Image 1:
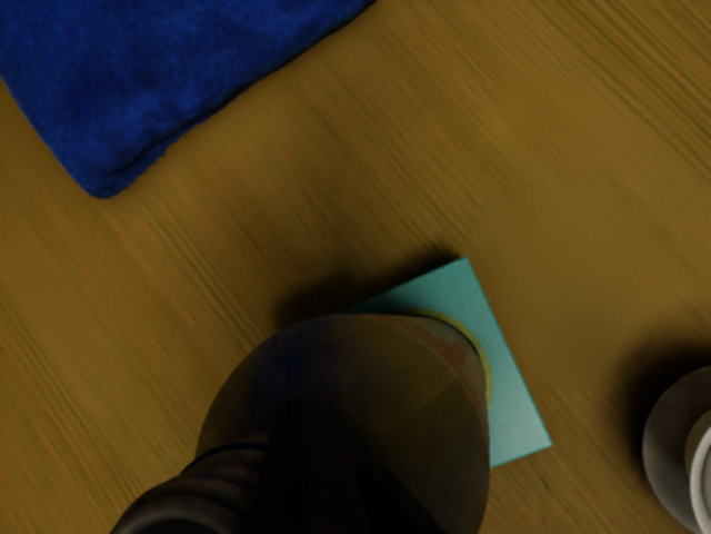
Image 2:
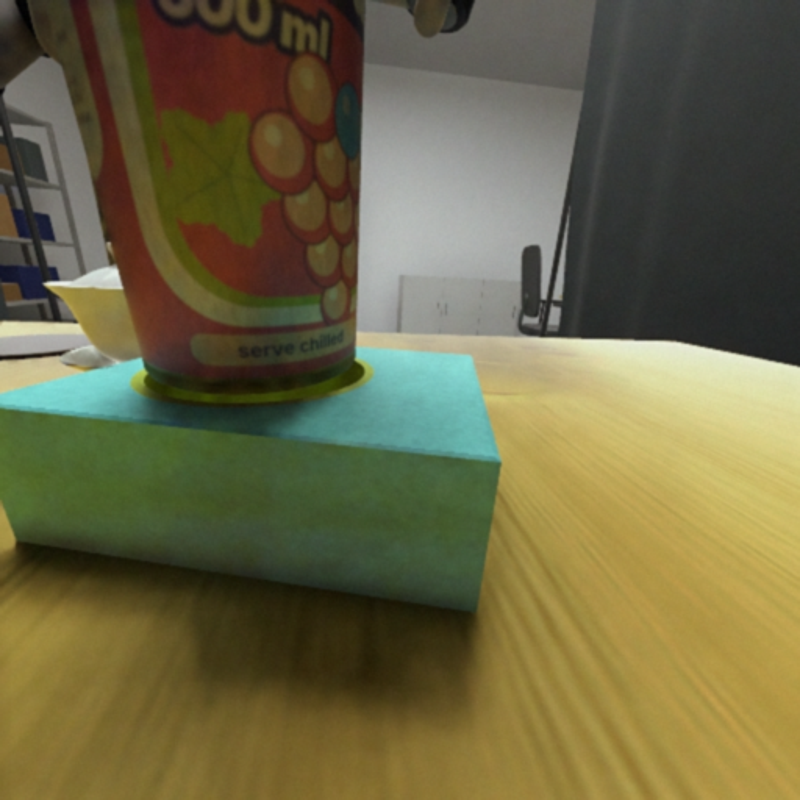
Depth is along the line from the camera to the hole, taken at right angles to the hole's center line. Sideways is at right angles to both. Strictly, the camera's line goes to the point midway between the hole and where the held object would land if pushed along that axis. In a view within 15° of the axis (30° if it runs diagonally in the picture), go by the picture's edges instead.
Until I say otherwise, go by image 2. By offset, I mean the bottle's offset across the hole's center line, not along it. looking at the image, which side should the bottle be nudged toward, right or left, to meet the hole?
right

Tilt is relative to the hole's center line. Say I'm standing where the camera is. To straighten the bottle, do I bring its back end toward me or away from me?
Away

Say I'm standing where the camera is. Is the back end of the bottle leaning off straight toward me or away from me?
Toward
